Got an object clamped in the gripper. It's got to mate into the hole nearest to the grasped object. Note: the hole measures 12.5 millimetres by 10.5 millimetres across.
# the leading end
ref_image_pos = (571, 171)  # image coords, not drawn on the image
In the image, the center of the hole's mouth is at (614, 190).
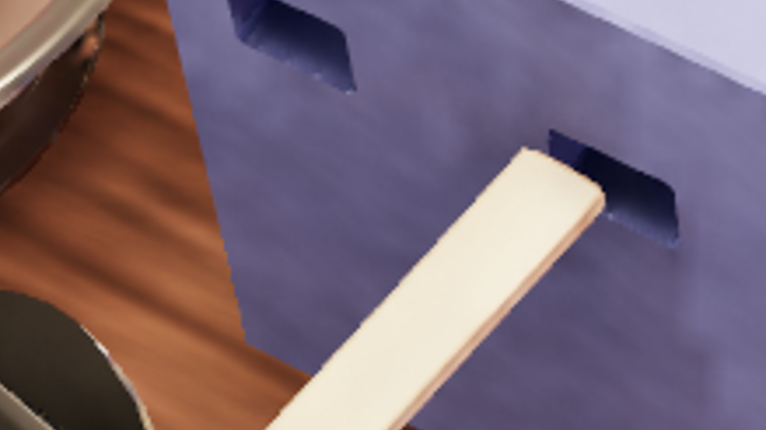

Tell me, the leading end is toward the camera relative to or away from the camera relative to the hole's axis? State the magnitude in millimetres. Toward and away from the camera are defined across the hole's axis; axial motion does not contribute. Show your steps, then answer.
Leading end at (571, 171), hole at (614, 190)
Gap along the axis ≈ 2.1 mm
Pushed straight in, it lands at (584, 153)
Its miss has a component of 13.2 px toward the camera
Scale that way ≈ 5.12 px/mm
Offset = 13.2 / 5.12 = 2.6 mm
=> 2.6 mm toward
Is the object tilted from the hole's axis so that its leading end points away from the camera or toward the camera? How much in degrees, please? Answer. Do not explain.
11° toward
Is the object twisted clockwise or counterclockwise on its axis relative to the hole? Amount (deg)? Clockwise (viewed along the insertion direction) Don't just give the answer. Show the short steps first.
Across its leading end, its midline runs from (537, 143) to (605, 200)
Matched to the hole, that would run from (538, 147) to (604, 195)
So it's rolled about 15° clockwise
=> 15° clockwise
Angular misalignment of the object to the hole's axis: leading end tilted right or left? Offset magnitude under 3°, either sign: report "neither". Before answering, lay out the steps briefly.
Leading end at (571, 171)
20 mm back along its center line: (413, 347)
If it were straight, that would be at (443, 352)
The difference has a component of 27.3 px left
At about 12.16 px/mm, that's 27.3 / 12.16 = 2.2 mm
Its rear end leans asin(2.2 / 20) = 6° that way, so its leading end points right
=> right
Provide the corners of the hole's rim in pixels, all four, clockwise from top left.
(545, 125), (673, 186), (682, 253), (555, 193)
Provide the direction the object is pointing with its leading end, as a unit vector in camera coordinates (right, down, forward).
[0.66, -0.73, 0.20]
